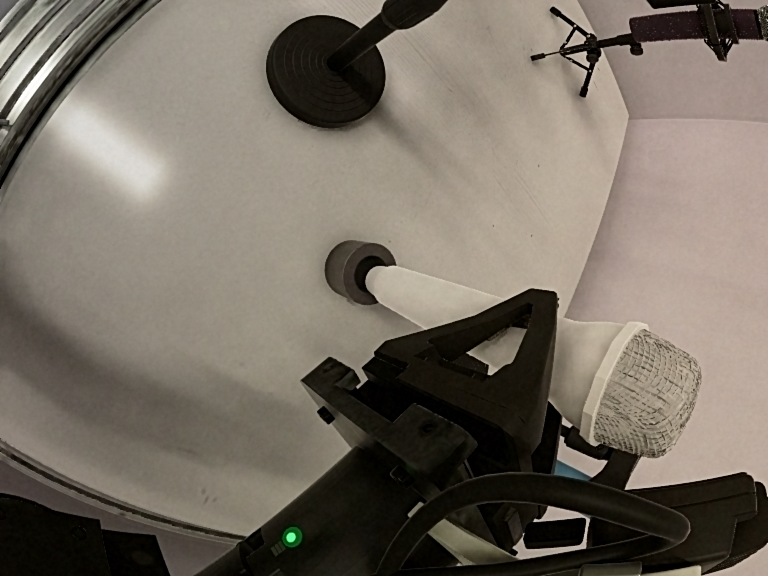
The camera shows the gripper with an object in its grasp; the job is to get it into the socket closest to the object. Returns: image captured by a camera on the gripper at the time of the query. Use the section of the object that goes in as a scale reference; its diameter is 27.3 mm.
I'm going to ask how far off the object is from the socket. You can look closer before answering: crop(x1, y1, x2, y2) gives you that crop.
crop(300, 220, 460, 380)
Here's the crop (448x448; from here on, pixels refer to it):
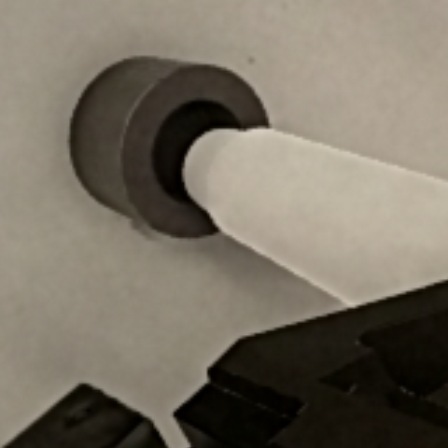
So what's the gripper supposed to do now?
Swing the object's rear end 2.8° up in the image and 3.8° away from the camera, pivoting on its leading end. Move the object 0.27 cm up in the image and 0.56 cm toward the camera. Then slide it straight in.
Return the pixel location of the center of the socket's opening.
(199, 152)
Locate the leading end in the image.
(218, 168)
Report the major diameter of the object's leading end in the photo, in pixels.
82
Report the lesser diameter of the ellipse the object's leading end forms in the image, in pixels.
71
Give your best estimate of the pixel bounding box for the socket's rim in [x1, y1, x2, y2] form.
[152, 99, 244, 205]
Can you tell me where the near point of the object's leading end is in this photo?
(183, 157)
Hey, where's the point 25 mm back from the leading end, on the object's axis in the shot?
(260, 186)
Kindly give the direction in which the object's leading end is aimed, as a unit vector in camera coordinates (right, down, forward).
[-0.47, -0.21, 0.86]
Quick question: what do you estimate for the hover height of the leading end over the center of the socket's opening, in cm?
0.36
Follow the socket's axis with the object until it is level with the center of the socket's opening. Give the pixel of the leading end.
(212, 166)
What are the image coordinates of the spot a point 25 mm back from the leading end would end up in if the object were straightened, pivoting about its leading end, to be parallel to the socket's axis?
(266, 183)
